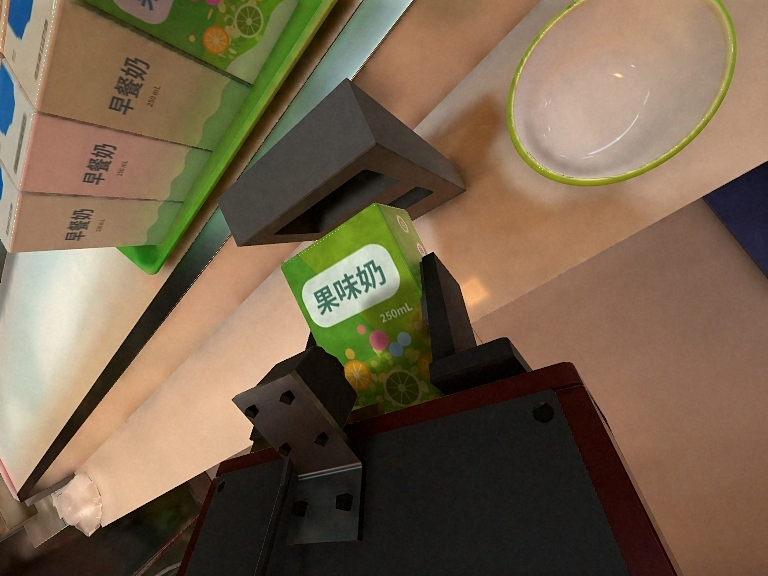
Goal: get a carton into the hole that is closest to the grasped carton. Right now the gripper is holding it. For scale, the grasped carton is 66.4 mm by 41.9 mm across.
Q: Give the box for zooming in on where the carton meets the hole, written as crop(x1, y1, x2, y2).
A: crop(190, 90, 590, 490)
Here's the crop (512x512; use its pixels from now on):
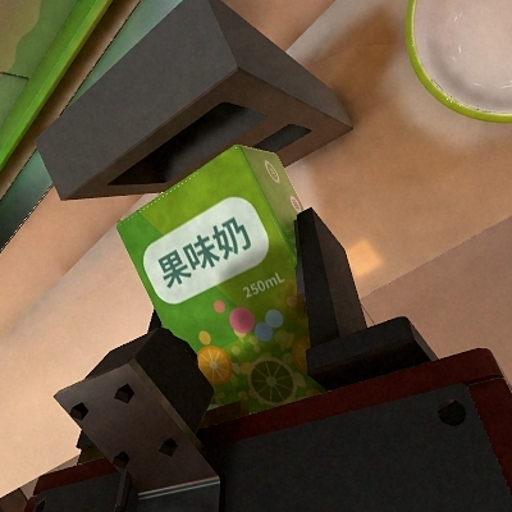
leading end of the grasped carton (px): [197, 187]
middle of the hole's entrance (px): [188, 150]
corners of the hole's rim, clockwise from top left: [104, 186], [224, 100], [270, 115], [165, 183]
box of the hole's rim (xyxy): [104, 100, 270, 186]
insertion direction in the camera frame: [-0.41, -0.91, 0.00]
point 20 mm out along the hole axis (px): [207, 191]
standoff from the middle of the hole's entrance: 17.3 mm
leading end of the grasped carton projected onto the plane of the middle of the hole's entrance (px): [180, 150]
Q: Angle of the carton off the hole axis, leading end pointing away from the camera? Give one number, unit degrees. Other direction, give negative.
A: 2
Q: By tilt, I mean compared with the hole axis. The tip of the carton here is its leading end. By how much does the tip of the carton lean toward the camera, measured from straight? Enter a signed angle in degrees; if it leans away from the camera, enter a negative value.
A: -2°
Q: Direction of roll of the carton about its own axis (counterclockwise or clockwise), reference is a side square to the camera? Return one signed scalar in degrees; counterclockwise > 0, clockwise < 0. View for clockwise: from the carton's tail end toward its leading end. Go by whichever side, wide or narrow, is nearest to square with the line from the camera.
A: 28
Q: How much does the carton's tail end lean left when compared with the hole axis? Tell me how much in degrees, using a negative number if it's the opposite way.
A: -2
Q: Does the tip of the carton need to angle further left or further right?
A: Further right
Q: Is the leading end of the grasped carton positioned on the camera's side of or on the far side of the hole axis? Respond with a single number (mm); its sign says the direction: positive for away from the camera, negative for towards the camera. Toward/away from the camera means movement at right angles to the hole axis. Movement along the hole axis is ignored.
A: -4.5
